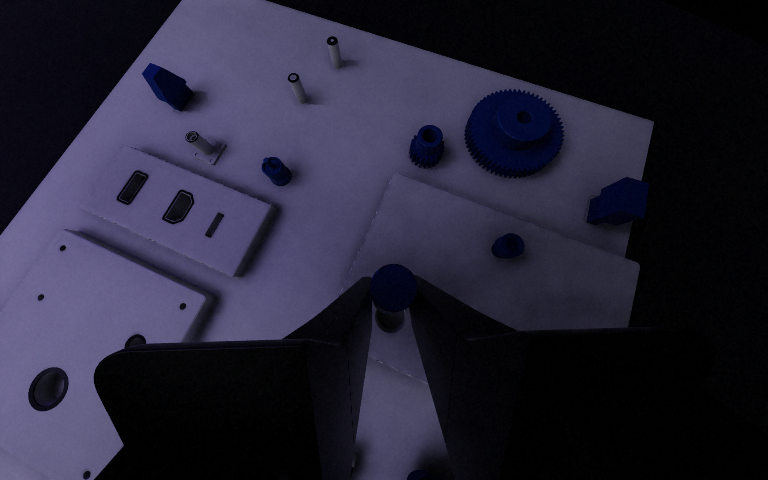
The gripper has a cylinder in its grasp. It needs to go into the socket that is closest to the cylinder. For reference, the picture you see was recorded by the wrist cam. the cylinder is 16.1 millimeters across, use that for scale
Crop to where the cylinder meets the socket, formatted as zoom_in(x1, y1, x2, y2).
zoom_in(350, 260, 470, 380)
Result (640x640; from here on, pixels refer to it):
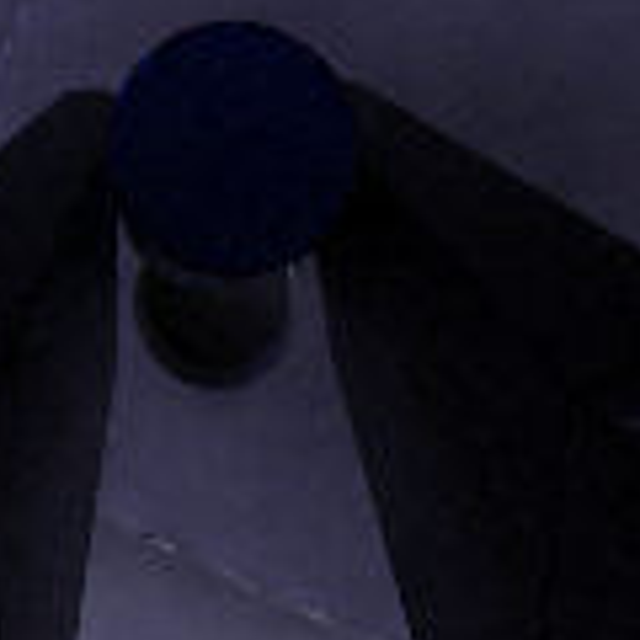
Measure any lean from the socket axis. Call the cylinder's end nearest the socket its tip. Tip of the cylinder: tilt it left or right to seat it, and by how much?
Right by 3°
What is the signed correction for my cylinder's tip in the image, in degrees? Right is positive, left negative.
3°
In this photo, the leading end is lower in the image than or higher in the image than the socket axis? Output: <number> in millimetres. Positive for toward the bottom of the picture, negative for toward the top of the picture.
-9.9
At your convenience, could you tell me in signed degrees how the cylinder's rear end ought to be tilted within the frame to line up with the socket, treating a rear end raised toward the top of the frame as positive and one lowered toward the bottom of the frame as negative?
-6°
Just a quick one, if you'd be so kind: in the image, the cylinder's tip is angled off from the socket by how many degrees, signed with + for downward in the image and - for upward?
+6°
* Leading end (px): (203, 204)
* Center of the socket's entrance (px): (217, 302)
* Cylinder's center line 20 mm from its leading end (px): (212, 186)
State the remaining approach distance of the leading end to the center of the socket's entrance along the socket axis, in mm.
Can't tell exactly when looking along the axis: about 0 to 12 mm. A look from the side would settle it.
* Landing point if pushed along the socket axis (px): (203, 202)
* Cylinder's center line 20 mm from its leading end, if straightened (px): (201, 209)
